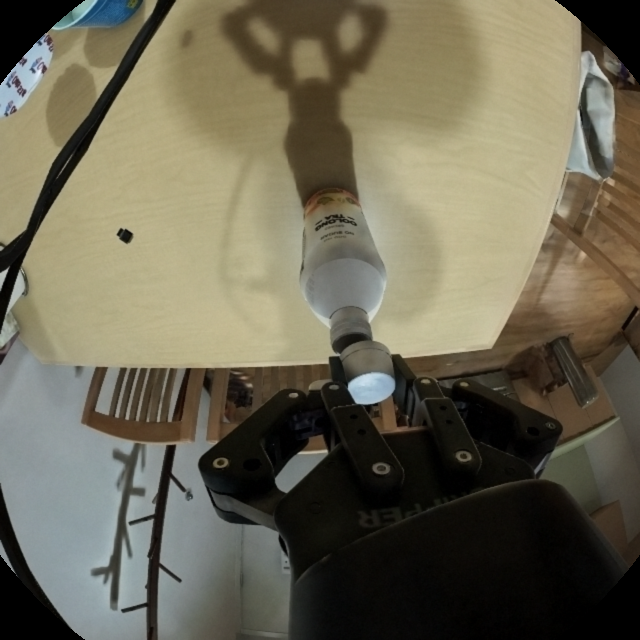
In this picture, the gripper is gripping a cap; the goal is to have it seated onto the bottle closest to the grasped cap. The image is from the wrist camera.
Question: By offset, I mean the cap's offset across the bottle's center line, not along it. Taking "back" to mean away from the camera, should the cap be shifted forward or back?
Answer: forward

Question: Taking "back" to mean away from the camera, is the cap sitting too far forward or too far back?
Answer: too far back

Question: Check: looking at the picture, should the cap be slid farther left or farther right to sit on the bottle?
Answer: Farther left

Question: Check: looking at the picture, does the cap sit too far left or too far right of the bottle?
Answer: Too far right

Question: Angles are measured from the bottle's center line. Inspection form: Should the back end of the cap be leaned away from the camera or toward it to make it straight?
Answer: The back end should be leaned 8° away from the camera.
